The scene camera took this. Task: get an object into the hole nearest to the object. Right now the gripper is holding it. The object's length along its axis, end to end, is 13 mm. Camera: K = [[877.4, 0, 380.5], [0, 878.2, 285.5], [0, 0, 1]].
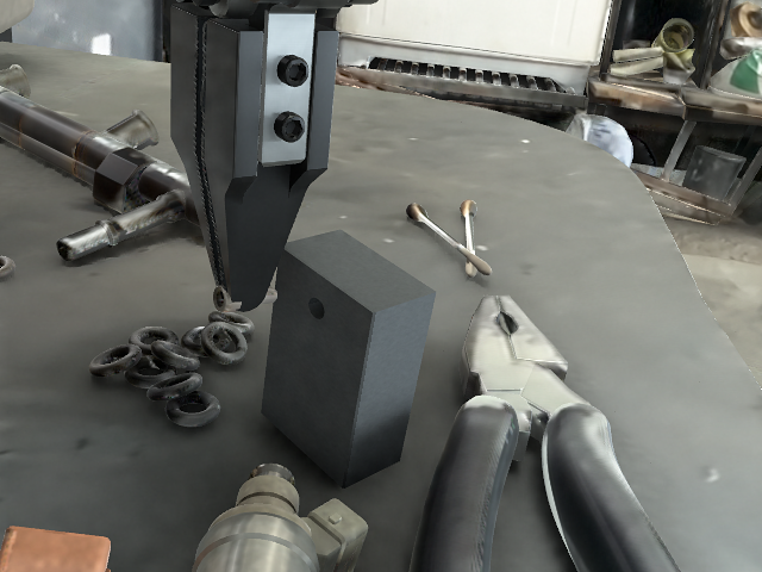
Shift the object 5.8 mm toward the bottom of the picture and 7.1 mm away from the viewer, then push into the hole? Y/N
No. Swing the object's tail end 10 degrees toward the bottom of the picture, pivoting on its leading end. Then make that move, and guide it straight in.
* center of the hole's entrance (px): (316, 308)
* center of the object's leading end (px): (274, 294)
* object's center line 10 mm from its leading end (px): (233, 297)
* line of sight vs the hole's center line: 55 degrees
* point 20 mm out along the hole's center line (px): (245, 330)
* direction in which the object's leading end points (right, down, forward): [0.77, -0.05, 0.63]
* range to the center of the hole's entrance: 20.7 cm
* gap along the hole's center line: 14.8 mm
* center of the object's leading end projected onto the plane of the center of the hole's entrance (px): (326, 279)
